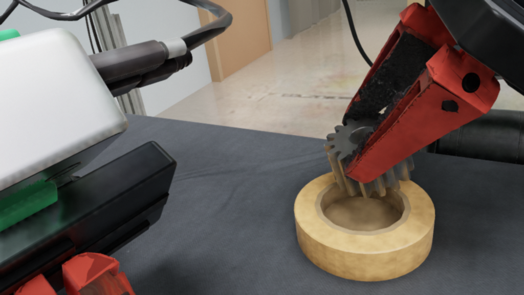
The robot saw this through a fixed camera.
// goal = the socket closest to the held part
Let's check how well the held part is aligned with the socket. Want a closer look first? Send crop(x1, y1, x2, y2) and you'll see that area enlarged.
crop(260, 70, 470, 280)
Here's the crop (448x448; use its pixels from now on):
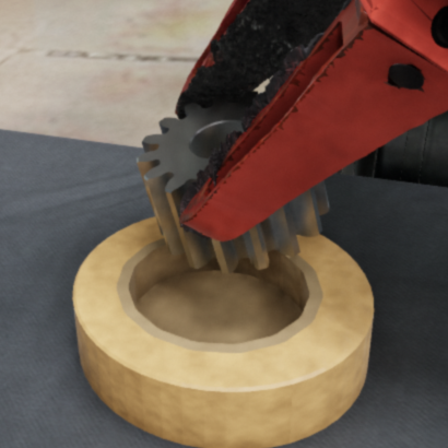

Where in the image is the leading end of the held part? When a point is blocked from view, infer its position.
(242, 216)

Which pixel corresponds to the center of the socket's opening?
(216, 284)

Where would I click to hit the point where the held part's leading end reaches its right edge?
(329, 205)

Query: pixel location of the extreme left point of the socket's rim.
(128, 281)

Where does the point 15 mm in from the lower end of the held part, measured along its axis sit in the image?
(230, 171)

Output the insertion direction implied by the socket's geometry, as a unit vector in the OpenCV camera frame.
[0.13, 0.87, 0.48]

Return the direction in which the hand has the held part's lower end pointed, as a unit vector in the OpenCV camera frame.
[0.35, 0.78, 0.51]

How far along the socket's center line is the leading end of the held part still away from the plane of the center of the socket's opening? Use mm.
10 mm

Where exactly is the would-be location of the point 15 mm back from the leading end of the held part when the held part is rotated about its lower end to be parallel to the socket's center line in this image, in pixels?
(242, 166)

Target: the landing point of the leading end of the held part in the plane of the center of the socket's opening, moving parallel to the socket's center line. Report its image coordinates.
(241, 248)

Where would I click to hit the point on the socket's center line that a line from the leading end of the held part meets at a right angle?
(216, 252)

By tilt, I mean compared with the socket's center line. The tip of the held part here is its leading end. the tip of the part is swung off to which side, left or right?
right

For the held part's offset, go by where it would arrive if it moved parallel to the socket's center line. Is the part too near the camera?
No

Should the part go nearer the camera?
Yes

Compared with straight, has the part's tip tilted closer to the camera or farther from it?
Farther from the camera.

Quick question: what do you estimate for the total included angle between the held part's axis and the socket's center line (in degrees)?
14°
